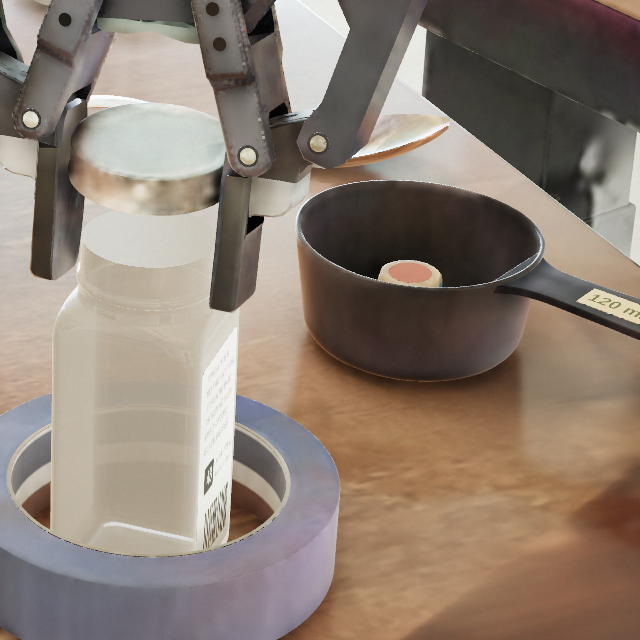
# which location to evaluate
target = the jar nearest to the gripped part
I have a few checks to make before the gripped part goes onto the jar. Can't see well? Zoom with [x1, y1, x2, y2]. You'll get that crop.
[40, 80, 270, 310]
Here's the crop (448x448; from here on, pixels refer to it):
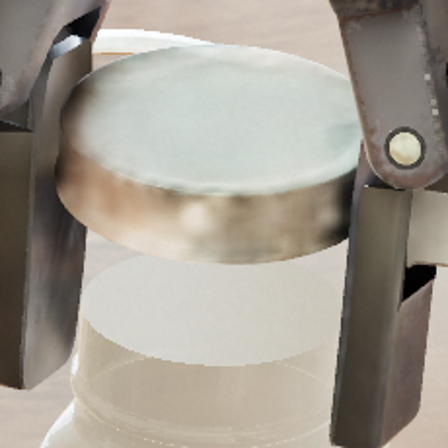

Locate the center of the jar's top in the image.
(213, 304)

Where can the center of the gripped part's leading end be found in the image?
(220, 185)

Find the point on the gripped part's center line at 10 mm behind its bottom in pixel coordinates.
(222, 120)

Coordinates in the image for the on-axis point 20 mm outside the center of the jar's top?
(217, 172)

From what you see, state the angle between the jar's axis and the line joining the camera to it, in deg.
63

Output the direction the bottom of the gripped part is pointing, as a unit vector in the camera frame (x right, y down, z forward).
[-0.07, 0.84, 0.53]

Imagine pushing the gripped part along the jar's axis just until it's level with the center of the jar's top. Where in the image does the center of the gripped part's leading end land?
(217, 286)

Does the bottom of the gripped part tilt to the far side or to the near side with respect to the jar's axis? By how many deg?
4° to the far side

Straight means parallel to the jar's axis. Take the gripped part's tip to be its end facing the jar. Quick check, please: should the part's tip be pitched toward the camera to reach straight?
Yes

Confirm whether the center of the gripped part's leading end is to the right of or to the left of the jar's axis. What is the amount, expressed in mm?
0.4 mm right

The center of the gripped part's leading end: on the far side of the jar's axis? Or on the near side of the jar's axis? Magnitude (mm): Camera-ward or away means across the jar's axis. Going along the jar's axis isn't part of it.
5.4 mm to the far side
